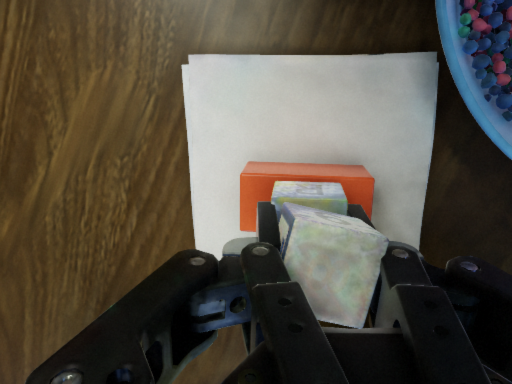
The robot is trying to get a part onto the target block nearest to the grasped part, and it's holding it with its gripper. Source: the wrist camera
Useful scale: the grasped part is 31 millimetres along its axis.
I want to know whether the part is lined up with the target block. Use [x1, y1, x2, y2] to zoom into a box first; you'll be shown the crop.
[210, 120, 380, 290]
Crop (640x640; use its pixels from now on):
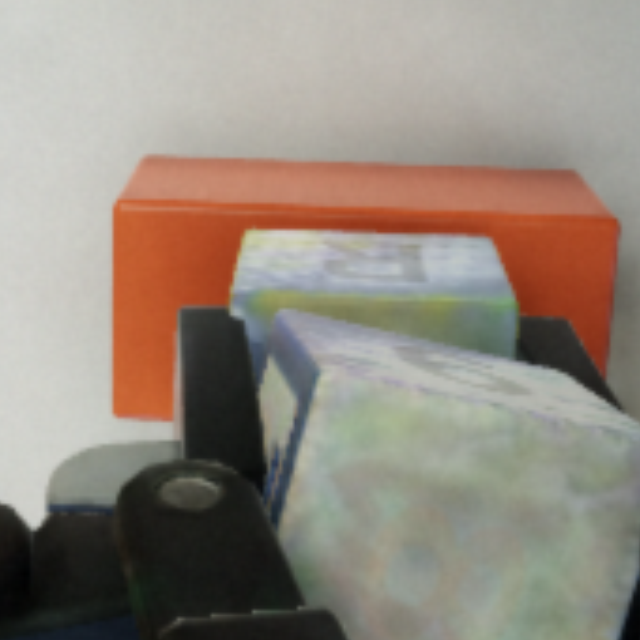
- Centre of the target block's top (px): (368, 432)
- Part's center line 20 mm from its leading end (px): (424, 545)
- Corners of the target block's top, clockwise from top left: (228, 291), (522, 300), (504, 569), (223, 556)
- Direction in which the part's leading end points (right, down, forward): [-0.04, -0.14, 0.99]
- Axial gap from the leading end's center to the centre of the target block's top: 9 mm
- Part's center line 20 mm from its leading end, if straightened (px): (392, 568)
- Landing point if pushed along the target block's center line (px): (379, 448)
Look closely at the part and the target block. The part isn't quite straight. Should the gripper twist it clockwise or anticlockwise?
anticlockwise
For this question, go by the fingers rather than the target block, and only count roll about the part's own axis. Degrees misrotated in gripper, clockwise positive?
+12.5°
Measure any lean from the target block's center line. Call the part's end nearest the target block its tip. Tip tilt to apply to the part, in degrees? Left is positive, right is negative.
-8.3°
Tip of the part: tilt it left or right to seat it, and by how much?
Right by 8.3°
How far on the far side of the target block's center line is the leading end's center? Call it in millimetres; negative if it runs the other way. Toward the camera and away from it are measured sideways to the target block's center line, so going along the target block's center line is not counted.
2
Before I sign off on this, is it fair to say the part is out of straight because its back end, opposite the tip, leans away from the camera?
No
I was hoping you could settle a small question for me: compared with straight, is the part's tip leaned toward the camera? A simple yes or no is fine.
No
